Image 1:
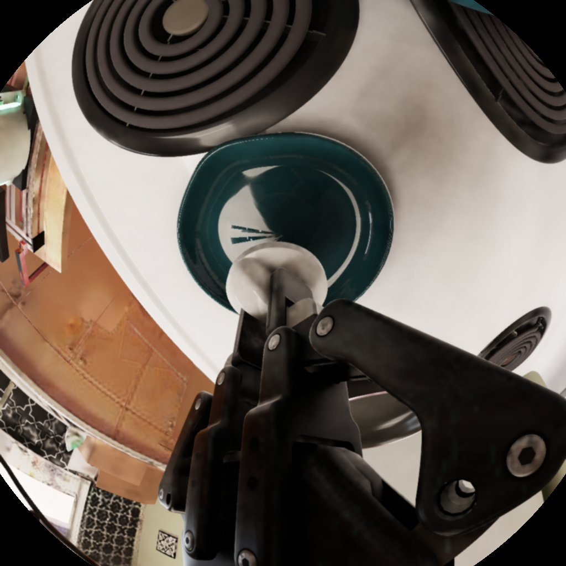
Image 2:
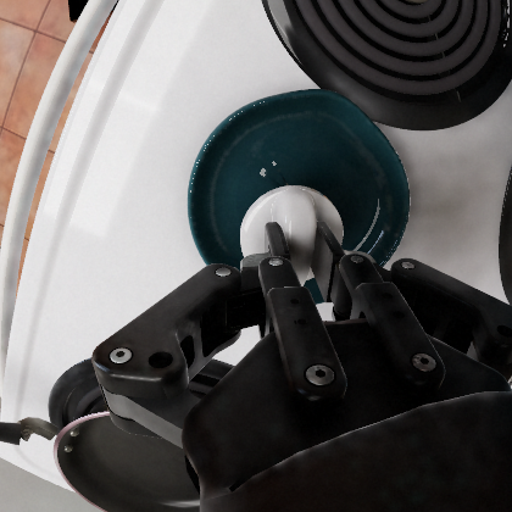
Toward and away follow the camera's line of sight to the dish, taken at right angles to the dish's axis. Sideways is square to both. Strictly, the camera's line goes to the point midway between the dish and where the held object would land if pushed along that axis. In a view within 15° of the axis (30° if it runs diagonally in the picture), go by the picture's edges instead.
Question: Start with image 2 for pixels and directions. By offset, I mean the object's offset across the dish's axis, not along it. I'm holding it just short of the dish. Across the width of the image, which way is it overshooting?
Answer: To the left.

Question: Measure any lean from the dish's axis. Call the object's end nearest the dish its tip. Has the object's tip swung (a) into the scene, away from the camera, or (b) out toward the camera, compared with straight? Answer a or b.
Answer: b

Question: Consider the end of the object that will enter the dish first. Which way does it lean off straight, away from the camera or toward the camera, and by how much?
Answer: Toward the camera, 4°
